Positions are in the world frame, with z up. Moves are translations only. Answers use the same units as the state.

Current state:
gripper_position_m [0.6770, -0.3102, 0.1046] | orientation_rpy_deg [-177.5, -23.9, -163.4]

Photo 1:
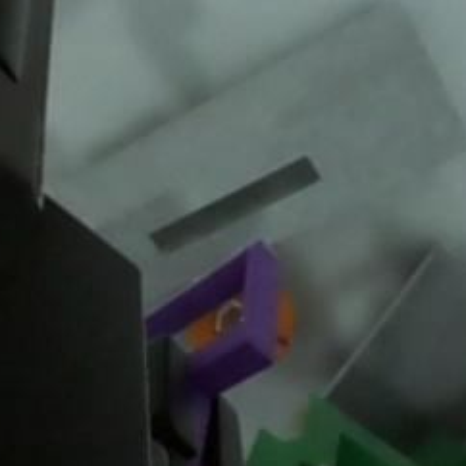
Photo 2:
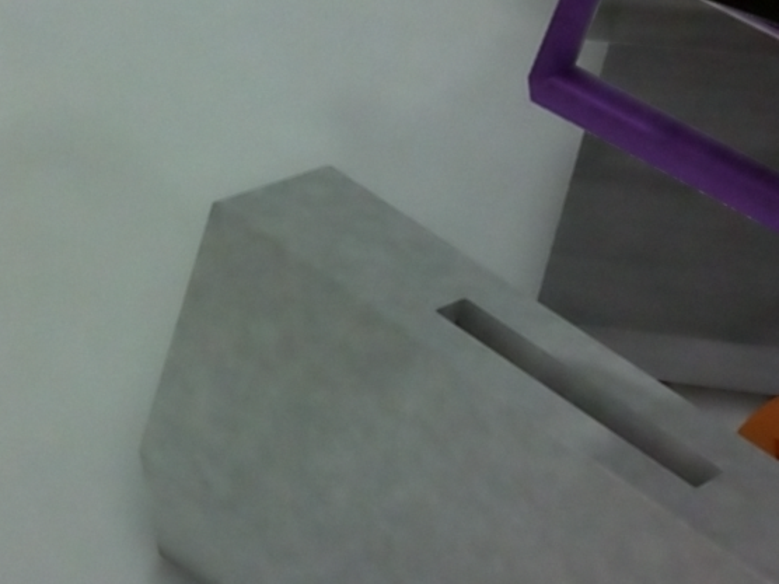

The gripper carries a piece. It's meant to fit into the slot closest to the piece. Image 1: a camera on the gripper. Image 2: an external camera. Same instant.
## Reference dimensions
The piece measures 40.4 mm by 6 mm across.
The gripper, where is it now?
[0.6770, -0.3102, 0.1046]
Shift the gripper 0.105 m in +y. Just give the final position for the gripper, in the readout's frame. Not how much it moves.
[0.6770, -0.2052, 0.1046]
